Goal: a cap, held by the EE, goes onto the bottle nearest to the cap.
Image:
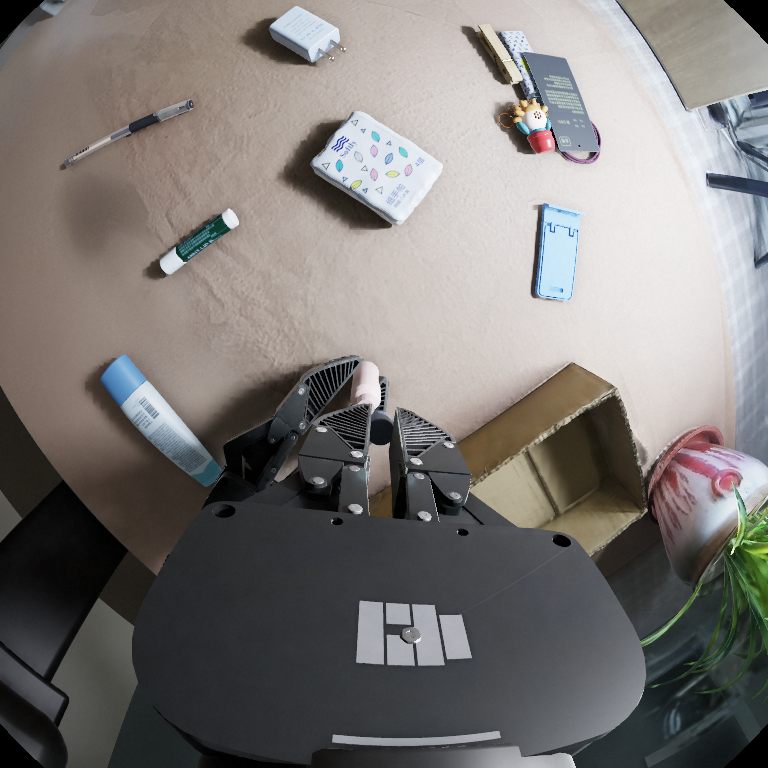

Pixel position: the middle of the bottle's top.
(365, 408)
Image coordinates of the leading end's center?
(380, 423)
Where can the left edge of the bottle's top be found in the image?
(356, 408)
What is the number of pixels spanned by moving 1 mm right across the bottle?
1.6
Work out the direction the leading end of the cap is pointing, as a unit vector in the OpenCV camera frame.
[-0.02, -0.22, 0.98]
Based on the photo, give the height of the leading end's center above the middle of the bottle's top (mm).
26 mm
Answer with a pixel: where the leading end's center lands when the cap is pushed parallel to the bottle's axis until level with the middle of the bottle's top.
(378, 405)
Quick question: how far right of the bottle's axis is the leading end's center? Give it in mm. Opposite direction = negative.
9
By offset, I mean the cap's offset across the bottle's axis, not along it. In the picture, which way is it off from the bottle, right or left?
right
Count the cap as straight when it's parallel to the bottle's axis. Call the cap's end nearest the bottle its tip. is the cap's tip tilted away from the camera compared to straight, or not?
yes
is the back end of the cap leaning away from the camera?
no
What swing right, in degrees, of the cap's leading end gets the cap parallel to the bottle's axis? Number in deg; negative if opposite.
-1
